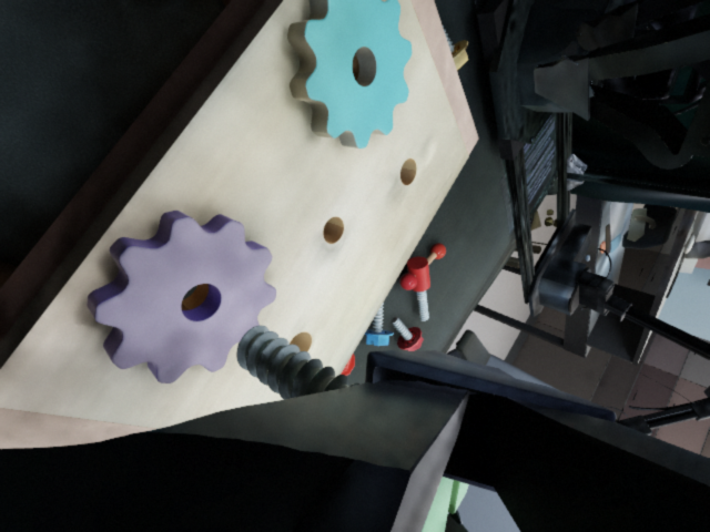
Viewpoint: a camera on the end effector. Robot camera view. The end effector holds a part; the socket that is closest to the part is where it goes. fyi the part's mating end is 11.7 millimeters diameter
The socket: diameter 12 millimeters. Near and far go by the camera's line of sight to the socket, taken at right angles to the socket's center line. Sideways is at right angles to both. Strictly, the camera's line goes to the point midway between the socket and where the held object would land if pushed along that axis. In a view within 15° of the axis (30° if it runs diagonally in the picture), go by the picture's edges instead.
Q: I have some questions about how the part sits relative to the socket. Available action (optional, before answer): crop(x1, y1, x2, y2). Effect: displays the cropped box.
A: crop(110, 230, 340, 460)
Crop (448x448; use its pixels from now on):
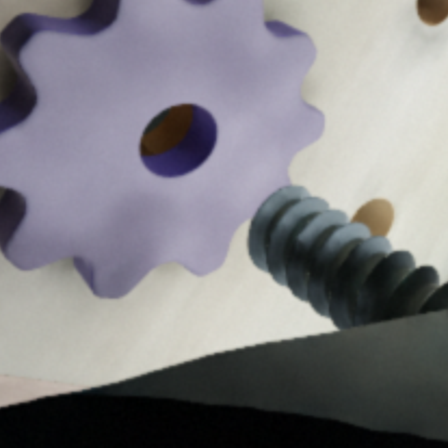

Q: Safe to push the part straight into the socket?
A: Not yet. Swing the part's rear end 4° toward the bottom of the picture and 3° to the near side, pivoting on its leading end. Move the part 3.1 mm to the near side. Then slide it straight in.

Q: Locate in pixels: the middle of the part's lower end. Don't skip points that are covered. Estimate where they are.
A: (277,218)

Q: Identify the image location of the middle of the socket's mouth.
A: (180,141)

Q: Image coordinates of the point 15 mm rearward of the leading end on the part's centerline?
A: (350,268)

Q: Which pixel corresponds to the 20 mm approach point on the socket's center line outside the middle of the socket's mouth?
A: (245,195)

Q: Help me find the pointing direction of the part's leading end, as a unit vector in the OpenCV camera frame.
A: [-0.76, -0.29, 0.58]

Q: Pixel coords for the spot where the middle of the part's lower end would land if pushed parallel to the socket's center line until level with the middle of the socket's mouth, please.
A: (195,149)
